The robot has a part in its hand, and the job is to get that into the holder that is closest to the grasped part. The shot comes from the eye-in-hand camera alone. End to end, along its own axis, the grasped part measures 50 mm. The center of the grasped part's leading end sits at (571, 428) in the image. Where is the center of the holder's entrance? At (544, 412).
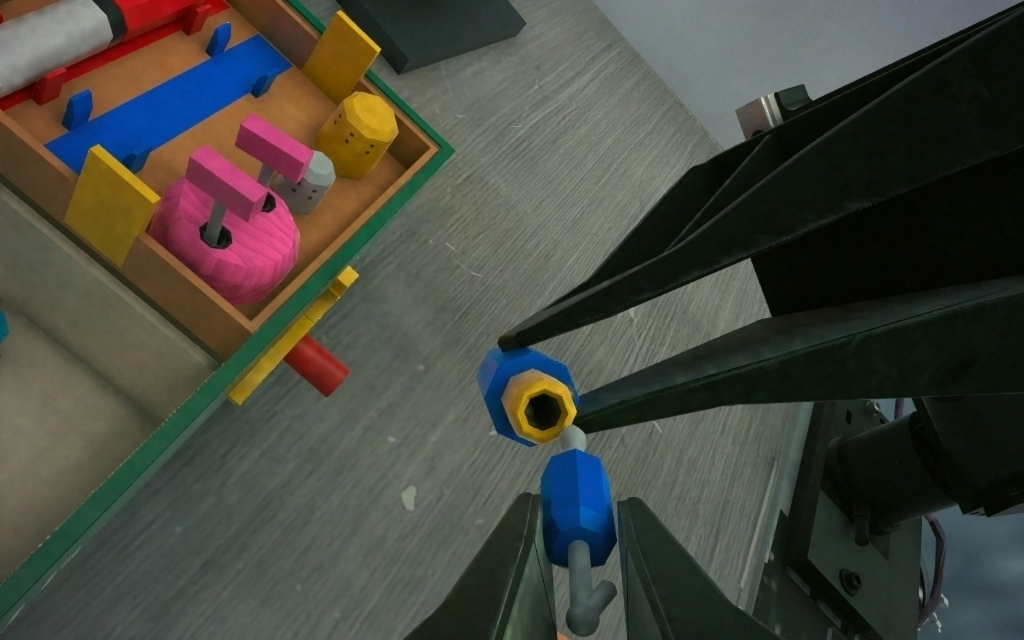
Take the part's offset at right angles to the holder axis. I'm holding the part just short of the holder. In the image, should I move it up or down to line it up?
up
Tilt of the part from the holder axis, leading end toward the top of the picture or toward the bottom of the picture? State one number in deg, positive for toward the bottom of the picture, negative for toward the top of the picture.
-14
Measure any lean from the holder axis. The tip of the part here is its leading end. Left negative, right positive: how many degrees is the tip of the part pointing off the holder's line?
7°
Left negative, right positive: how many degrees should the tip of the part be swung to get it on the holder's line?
-7°
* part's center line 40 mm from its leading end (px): (580, 573)
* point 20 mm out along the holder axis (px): (559, 437)
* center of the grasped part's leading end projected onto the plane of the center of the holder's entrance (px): (570, 427)
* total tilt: 15 degrees
